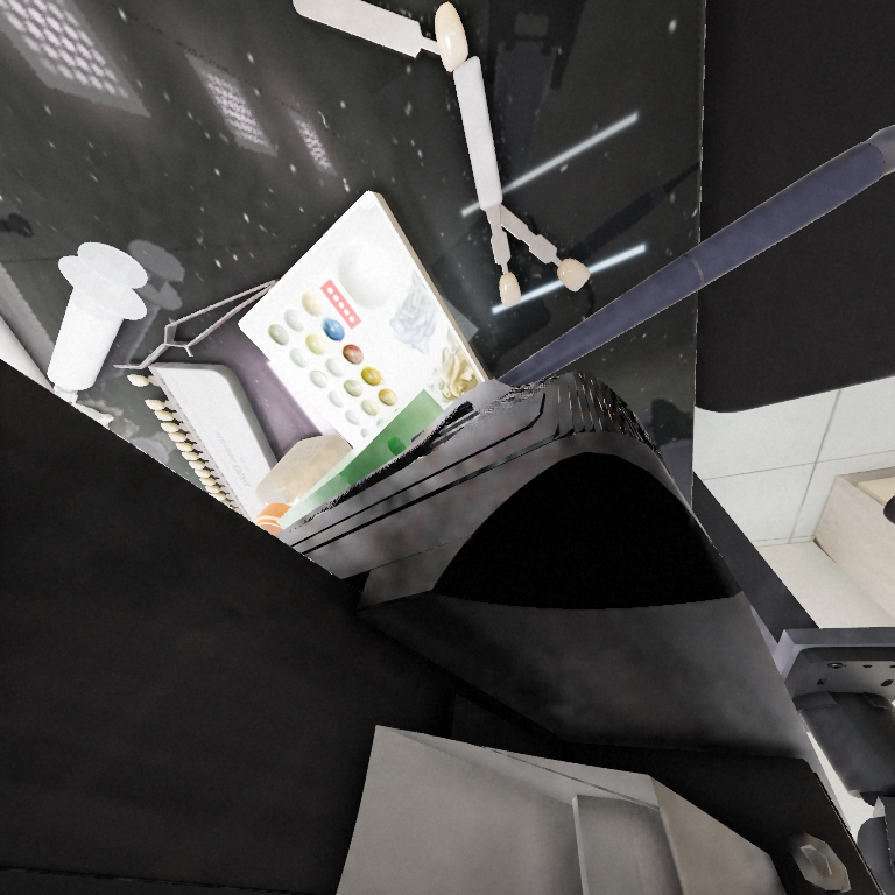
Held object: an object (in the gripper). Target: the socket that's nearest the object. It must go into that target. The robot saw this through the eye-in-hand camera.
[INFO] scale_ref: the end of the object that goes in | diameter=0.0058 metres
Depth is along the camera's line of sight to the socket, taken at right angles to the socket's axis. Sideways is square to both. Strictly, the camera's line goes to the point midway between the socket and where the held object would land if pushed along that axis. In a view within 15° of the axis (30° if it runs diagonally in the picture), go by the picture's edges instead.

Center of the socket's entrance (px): (397, 446)
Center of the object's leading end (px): (413, 444)
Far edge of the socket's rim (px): (403, 442)
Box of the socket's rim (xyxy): [387, 436, 406, 457]
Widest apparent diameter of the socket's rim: 25 px
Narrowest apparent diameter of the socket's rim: 15 px
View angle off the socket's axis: 53°
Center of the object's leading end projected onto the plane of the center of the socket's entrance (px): (407, 448)
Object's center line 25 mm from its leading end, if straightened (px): (461, 409)
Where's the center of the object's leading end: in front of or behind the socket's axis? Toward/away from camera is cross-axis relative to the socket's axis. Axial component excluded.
Behind
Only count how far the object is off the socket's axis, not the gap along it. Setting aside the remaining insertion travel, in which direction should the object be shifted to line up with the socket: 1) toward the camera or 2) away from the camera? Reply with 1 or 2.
1
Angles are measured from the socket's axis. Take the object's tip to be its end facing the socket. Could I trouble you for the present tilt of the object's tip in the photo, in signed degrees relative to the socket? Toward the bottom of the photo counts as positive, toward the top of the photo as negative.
-3°
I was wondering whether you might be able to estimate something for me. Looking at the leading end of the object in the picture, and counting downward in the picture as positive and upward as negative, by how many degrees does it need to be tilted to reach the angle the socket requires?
+3°
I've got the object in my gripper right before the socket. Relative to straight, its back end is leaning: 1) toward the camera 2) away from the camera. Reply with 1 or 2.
2
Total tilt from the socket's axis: 4°
